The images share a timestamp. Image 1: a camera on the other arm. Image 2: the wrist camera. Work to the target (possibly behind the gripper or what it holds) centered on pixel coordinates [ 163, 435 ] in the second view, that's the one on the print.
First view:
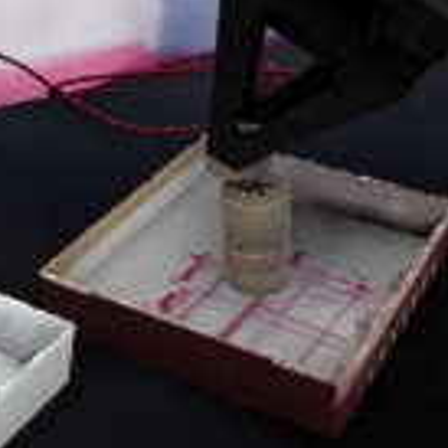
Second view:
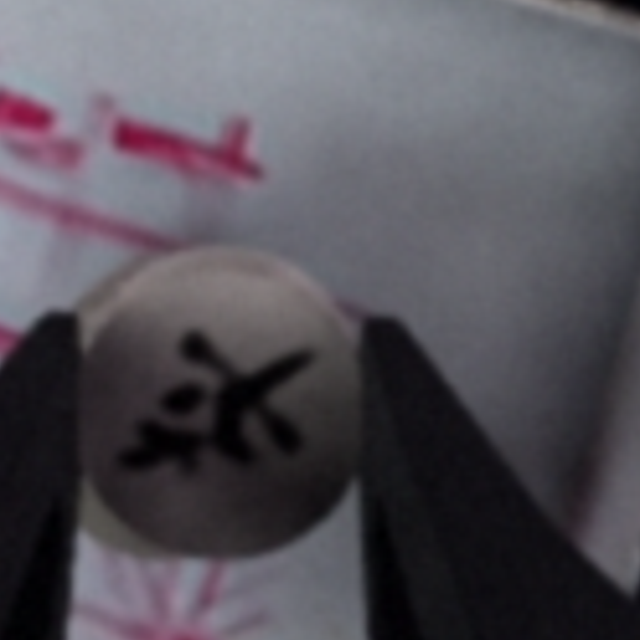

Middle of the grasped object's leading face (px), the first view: (238, 162)
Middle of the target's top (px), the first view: (254, 186)
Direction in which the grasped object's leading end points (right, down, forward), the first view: [-0.02, 0.84, 0.55]
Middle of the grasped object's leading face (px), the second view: (222, 379)
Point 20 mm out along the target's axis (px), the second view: (149, 516)
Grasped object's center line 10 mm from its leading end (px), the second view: (220, 415)
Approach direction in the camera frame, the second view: [0.01, 0.00, 1.00]
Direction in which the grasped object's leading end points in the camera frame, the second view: [0.01, -0.02, 1.00]
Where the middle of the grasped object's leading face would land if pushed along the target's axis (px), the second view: (223, 361)
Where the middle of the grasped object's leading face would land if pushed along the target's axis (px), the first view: (238, 176)
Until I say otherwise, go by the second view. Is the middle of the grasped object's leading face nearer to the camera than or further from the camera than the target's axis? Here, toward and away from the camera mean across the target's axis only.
Nearer
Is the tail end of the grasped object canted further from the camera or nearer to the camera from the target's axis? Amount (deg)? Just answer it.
Further, 1 degree
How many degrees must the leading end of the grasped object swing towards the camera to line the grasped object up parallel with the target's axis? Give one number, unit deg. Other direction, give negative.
-1
